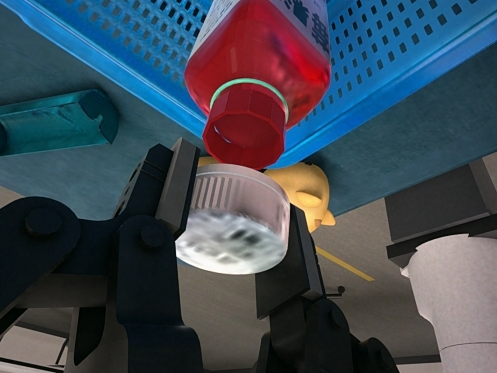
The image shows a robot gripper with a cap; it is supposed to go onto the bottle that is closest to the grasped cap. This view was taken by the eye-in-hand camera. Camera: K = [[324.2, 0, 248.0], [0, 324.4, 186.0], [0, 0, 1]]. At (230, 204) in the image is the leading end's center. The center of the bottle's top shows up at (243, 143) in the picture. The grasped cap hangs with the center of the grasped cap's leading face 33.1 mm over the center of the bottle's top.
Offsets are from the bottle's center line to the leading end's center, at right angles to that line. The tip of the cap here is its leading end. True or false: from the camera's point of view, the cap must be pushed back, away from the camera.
True
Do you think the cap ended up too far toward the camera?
Yes
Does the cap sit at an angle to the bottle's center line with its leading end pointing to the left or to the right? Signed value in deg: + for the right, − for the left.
-1
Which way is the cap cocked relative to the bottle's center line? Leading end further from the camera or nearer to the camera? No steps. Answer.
Further
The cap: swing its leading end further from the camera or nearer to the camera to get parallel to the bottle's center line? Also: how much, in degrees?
Nearer, 2 degrees
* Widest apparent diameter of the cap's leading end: 119 px
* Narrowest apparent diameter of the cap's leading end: 70 px
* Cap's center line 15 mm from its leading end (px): (223, 243)
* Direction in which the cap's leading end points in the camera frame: [0.11, -0.77, 0.63]
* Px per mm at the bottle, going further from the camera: 1.7
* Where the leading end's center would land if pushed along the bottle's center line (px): (243, 137)
